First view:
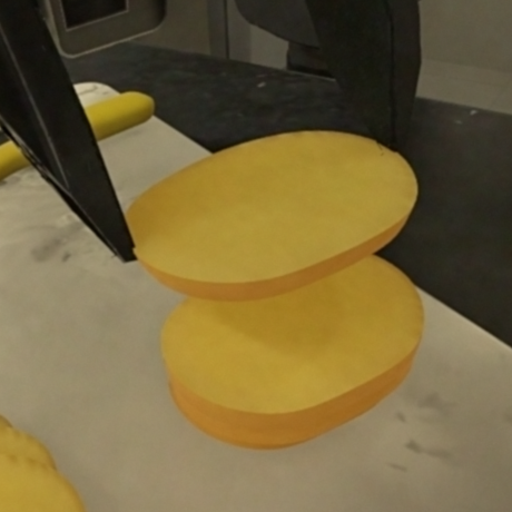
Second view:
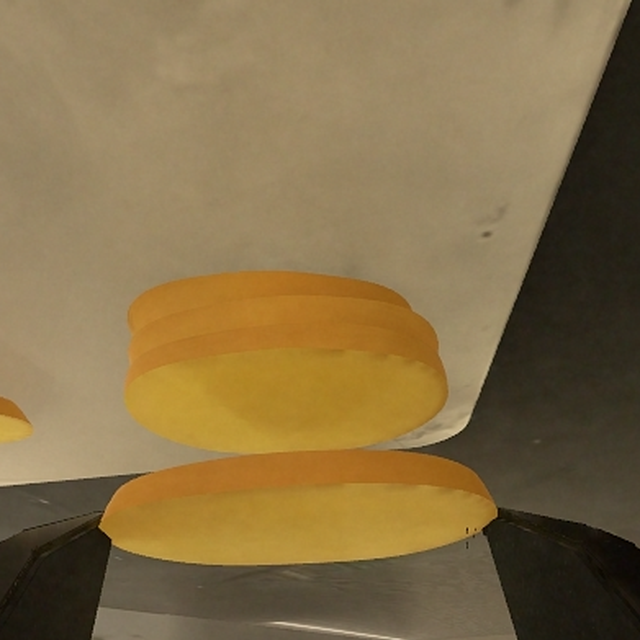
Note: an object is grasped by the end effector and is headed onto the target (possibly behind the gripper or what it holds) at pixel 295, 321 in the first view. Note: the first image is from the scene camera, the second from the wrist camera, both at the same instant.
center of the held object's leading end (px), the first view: [270, 217]
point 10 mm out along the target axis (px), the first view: [296, 295]
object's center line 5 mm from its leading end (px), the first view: [270, 199]
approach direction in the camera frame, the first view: [0.11, 0.66, 0.75]
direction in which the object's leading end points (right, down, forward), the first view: [0.12, 0.68, 0.73]
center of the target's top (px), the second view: [288, 412]
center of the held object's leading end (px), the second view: [296, 504]
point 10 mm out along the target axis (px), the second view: [290, 452]
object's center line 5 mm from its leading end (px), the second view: [298, 529]
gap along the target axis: 26.2 mm
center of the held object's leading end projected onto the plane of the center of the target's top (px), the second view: [290, 383]
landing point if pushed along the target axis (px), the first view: [268, 291]

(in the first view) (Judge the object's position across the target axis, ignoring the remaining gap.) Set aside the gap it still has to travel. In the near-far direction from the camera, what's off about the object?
It's too far from the camera.

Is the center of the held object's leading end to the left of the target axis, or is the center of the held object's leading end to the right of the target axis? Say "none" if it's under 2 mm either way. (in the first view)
left

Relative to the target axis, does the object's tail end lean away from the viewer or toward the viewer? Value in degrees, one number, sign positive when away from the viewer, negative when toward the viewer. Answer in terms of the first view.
+2

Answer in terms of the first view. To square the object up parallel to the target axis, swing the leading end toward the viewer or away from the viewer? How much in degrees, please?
away, 2°
